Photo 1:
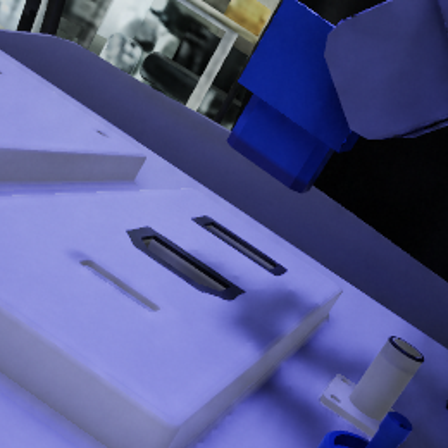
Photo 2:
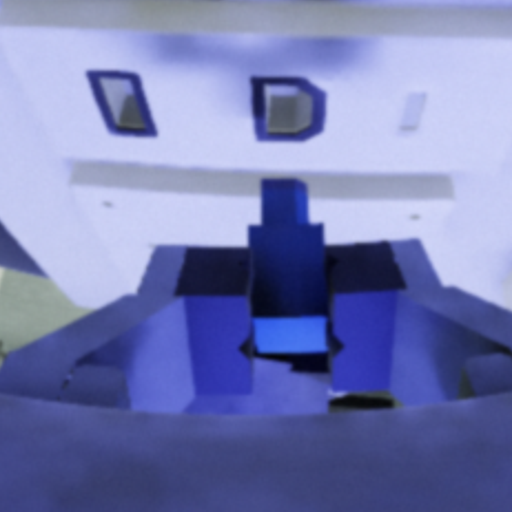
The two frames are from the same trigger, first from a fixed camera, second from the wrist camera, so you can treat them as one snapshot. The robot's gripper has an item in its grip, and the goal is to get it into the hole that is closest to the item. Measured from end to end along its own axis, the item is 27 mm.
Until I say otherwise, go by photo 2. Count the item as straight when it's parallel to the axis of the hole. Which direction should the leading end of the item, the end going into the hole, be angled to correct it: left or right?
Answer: right
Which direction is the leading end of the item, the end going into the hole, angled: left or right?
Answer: left
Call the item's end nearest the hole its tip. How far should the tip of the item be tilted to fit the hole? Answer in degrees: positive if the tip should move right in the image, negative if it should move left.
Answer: +4°
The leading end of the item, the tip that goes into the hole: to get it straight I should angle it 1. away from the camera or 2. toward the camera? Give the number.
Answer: 2
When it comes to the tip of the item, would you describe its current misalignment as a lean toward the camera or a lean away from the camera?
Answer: Away
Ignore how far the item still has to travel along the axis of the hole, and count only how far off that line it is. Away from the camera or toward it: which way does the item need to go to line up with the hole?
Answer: away
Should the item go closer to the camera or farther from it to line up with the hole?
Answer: Farther
